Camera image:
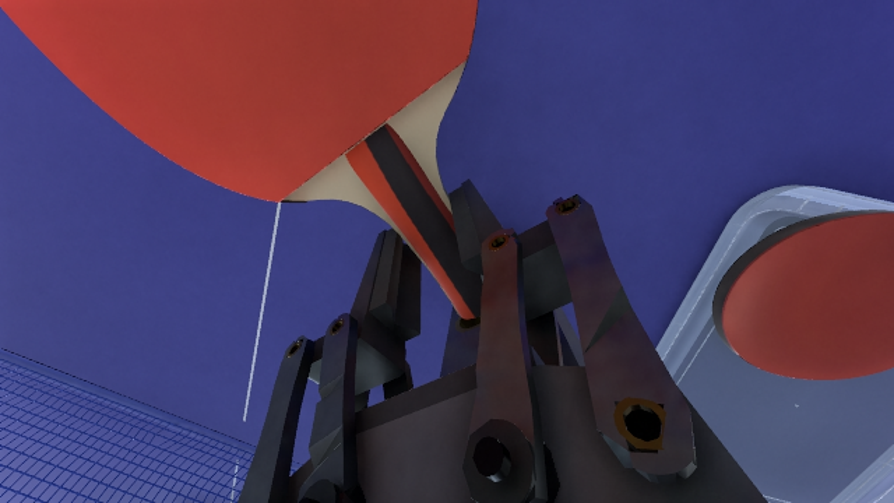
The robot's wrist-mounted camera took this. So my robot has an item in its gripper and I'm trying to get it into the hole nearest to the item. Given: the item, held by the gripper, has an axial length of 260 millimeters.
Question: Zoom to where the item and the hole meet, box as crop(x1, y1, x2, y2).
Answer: crop(330, 80, 630, 380)
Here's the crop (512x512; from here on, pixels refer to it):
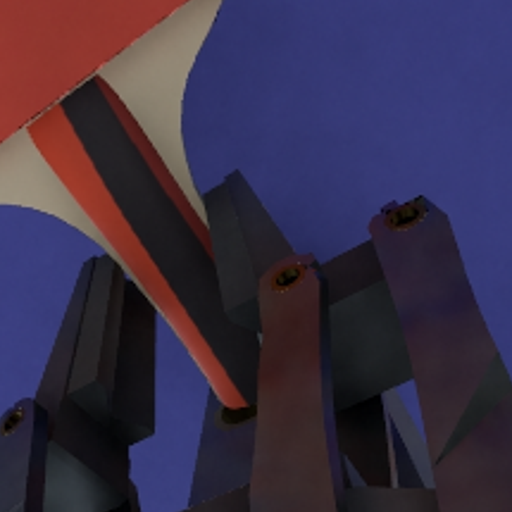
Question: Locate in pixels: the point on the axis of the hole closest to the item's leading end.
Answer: (256, 378)
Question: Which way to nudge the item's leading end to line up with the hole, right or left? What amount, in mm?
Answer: Left, 3 mm
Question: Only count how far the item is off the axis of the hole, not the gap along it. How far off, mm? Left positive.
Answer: -3 mm
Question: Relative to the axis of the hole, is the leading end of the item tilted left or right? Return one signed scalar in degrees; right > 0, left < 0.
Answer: -1
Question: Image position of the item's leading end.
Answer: (264, 375)
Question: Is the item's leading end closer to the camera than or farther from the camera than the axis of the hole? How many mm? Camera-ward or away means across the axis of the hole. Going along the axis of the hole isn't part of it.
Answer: Closer, 1 mm
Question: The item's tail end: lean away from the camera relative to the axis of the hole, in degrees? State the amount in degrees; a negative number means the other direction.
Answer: -13
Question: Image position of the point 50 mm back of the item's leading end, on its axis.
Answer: (182, 262)
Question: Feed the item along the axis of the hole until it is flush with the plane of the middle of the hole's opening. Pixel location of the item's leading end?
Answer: (272, 385)
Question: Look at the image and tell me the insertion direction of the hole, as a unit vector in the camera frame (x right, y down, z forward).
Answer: [0.60, 0.78, 0.19]
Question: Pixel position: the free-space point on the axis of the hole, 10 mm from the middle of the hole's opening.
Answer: (248, 367)
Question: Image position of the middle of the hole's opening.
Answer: (264, 389)
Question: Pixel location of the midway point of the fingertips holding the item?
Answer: (178, 249)
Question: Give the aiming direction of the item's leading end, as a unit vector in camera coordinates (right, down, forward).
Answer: [0.54, 0.73, 0.41]
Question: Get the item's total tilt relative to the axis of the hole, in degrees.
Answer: 13 deg
